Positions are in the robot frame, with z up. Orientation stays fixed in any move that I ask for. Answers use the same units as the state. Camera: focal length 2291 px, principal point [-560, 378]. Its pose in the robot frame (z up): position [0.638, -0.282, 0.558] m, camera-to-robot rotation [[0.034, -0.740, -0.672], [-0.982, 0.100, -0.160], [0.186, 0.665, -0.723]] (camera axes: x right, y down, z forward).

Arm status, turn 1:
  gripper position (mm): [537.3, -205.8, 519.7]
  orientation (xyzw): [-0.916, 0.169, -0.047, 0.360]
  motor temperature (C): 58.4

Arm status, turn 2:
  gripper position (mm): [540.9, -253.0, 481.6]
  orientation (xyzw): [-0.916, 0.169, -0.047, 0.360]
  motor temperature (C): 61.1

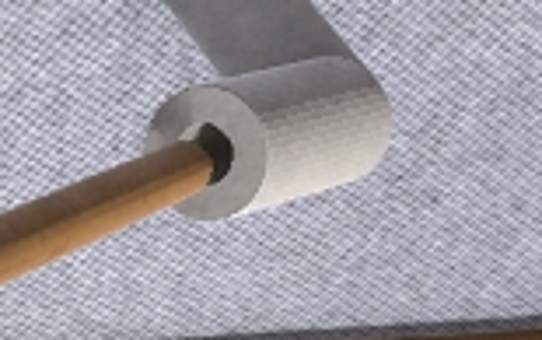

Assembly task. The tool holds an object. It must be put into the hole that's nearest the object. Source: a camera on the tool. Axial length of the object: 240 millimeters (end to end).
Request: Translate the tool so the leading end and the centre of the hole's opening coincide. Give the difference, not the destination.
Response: [0.0, -3.1, -2.0]
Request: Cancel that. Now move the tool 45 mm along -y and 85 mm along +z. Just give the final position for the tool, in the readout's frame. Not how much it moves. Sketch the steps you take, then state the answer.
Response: Now at [540.9, -253.0, 481.6]
Move by [0.0, -45.0, 85.0]
x: 540.9 + 0.0 = 540.9
y: -253.0 - 45.0 = -298.0
z: 481.6 + 85.0 = 566.6
So: [540.9, -298.0, 566.6]
